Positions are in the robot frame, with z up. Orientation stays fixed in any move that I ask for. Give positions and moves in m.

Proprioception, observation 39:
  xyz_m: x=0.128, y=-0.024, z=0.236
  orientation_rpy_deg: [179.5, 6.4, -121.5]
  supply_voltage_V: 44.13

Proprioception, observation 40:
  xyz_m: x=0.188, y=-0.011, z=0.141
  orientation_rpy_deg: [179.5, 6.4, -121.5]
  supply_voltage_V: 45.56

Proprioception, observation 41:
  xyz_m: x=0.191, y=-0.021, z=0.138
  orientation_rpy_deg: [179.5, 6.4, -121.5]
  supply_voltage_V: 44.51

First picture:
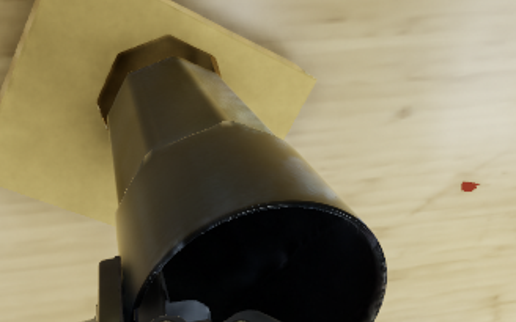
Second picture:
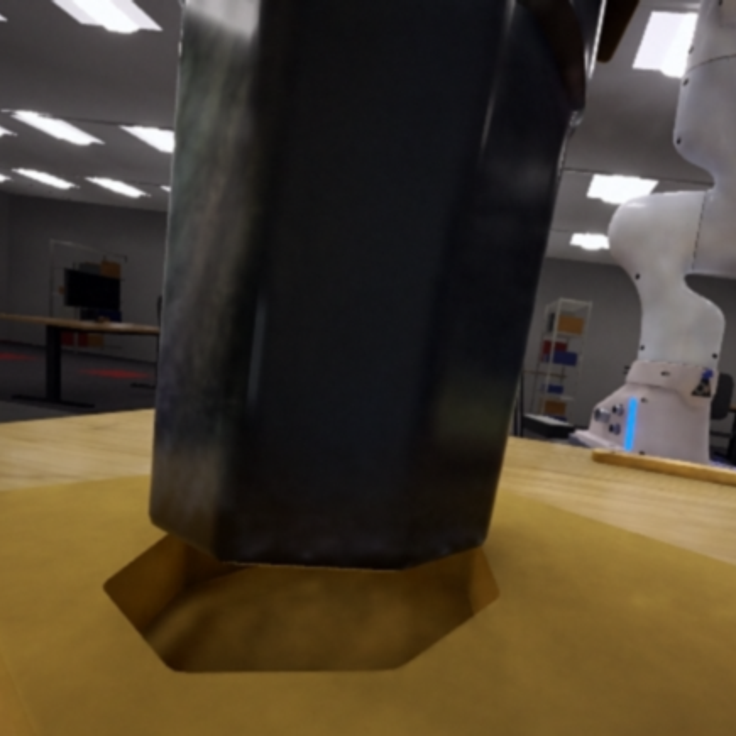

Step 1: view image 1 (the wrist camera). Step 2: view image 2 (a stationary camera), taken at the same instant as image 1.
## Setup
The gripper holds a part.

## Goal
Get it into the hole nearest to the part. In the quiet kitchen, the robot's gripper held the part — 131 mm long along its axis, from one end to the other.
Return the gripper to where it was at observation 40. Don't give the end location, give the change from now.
x=-0.003, y=0.010, z=0.003

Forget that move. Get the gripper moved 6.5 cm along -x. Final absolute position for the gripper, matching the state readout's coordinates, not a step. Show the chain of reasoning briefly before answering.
Now at x=0.191, y=-0.021, z=0.138
Move by x=-0.065, y=0.000, z=0.000
x: 0.191 - 0.065 = 0.126
y: -0.021 + 0.000 = -0.021
z: 0.138 + 0.000 = 0.138
Answer: x=0.126, y=-0.021, z=0.138
